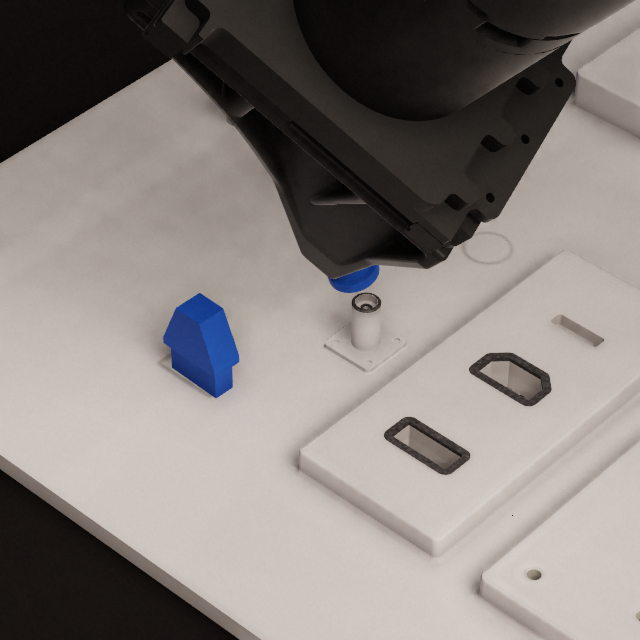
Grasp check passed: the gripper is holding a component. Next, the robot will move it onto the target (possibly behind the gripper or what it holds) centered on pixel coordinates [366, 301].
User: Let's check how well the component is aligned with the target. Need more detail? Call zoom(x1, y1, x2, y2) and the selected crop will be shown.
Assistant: zoom(320, 240, 430, 350)
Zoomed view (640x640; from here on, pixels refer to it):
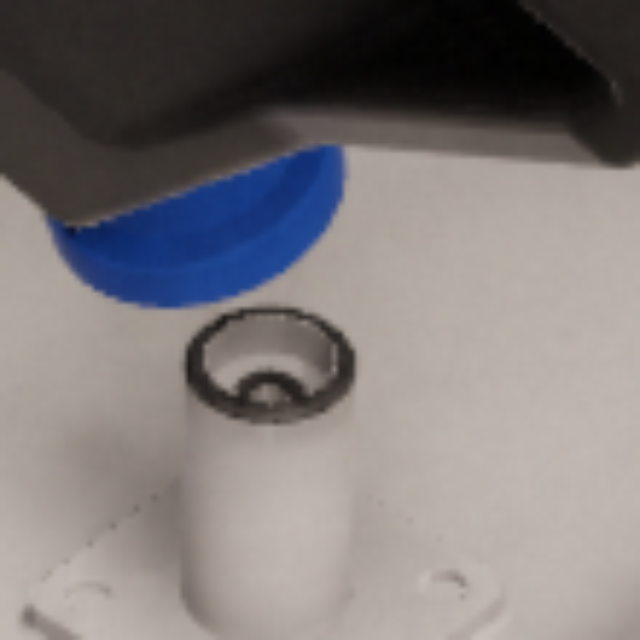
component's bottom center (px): [199, 198]
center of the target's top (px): [270, 358]
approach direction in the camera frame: [0.00, 0.75, 0.66]
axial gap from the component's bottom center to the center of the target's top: 13.5 mm
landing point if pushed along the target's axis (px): [196, 411]
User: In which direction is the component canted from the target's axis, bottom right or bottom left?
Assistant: right
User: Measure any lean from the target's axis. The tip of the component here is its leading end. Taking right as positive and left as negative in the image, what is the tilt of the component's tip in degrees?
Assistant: 13°
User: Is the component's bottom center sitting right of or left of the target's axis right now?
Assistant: left
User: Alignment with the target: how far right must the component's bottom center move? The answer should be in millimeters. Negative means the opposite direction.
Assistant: 3.5
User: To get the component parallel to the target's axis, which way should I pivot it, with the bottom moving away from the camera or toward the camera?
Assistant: toward
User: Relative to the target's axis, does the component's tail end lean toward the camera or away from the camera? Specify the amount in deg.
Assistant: toward, 8°
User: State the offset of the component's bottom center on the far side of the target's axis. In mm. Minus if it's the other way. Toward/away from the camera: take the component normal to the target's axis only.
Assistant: -4.0
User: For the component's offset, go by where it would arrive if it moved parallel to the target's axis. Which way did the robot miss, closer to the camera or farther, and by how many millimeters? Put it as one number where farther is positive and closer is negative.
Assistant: -4.0 mm
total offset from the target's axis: 5.3 mm
